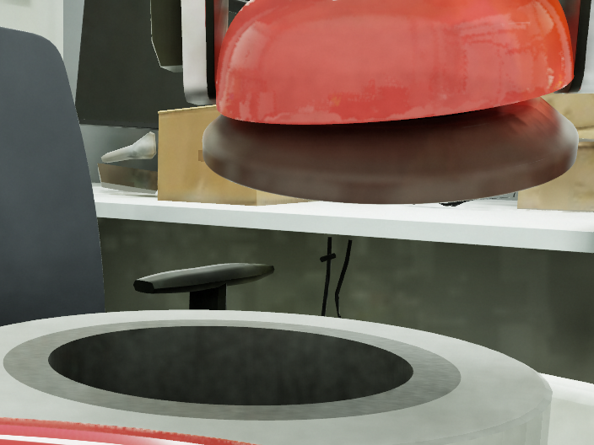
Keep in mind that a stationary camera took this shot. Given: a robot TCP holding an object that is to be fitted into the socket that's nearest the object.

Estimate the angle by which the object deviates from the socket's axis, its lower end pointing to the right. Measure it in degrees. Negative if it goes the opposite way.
+2
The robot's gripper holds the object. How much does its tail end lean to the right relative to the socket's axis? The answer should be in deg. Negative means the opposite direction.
-2
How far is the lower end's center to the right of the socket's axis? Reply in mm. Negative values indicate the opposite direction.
+29
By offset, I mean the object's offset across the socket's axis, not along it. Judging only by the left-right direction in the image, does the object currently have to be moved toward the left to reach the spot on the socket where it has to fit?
Yes
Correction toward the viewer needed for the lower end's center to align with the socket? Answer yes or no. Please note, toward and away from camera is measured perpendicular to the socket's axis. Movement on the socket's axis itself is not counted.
Yes
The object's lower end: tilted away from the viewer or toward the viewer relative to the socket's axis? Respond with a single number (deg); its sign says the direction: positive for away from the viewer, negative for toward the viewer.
+15
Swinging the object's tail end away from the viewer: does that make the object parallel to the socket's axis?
Yes
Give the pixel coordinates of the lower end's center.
[382, 149]
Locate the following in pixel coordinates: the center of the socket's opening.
[228, 358]
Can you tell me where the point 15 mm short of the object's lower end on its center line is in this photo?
[385, 74]
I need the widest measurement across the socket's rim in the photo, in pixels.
364 px
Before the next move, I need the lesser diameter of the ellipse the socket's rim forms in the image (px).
79 px
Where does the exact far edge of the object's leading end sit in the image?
[371, 110]
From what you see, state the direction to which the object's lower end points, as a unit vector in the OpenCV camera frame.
[0.05, 0.91, 0.42]
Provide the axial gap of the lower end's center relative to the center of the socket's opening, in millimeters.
43 mm
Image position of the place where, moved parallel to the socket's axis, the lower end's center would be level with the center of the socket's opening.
[369, 360]
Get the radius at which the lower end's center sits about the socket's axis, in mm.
30 mm
